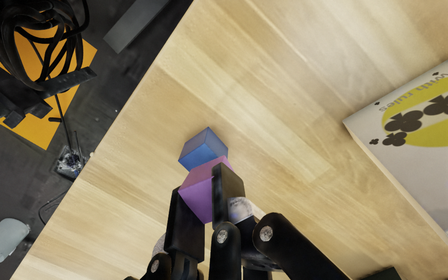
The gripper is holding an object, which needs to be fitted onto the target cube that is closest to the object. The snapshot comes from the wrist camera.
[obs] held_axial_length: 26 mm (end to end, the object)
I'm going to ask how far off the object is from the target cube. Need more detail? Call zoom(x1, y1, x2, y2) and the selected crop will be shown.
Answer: zoom(100, 100, 260, 260)
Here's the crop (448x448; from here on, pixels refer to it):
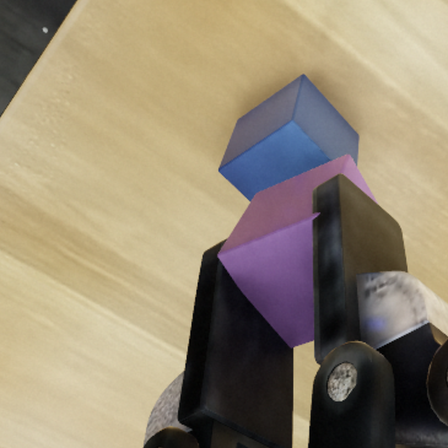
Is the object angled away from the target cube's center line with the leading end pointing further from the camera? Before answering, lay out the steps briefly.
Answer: If it were straight, the object would be seen about 40° from end-on
It's seen about 33° from end-on
Its rear end leans 40 - 33 = 7° nearer to the camera, so its leading end points further from the camera
So: Yes
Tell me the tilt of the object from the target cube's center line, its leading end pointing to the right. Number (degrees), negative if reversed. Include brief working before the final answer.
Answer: Leading end at [328, 218]
20 mm back along its center line: [308, 269]
If it were straight, that would be at [320, 281]
The difference has a component of 14.5 px to the left
At about 4.91 px/mm, that's 14.5 / 4.91 = 3.0 mm
Its rear end leans asin(3.0 / 20) = 9° that way, so its leading end points to the right
So: 9
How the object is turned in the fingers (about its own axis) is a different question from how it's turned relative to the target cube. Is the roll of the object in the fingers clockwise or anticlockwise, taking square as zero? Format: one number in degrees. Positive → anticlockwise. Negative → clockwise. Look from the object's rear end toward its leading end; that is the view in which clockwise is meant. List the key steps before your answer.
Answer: Across its leading end, its midline runs from [301, 172] to [354, 261]
Square in the fingers, that would run from [295, 176] to [360, 258]
So it's rolled about 8° clockwise
So: -8
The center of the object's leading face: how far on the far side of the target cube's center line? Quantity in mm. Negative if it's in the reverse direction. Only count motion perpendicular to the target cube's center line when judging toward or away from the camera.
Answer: -3.0
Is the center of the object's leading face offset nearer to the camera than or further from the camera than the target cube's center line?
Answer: Nearer
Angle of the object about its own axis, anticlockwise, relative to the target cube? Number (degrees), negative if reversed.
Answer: -8
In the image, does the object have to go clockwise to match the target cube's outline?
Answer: No.
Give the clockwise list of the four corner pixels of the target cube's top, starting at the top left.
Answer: [215, 170], [292, 119], [358, 189], [281, 234]
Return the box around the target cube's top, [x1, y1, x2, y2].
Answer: [215, 119, 358, 234]
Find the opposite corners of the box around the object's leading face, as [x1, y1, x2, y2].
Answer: [255, 152, 402, 277]
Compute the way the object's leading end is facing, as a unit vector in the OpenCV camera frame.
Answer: [0.17, -0.37, 0.91]
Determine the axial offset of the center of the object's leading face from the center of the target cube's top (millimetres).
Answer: 15.6
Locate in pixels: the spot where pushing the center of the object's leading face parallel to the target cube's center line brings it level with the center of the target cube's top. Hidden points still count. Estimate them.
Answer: [332, 178]
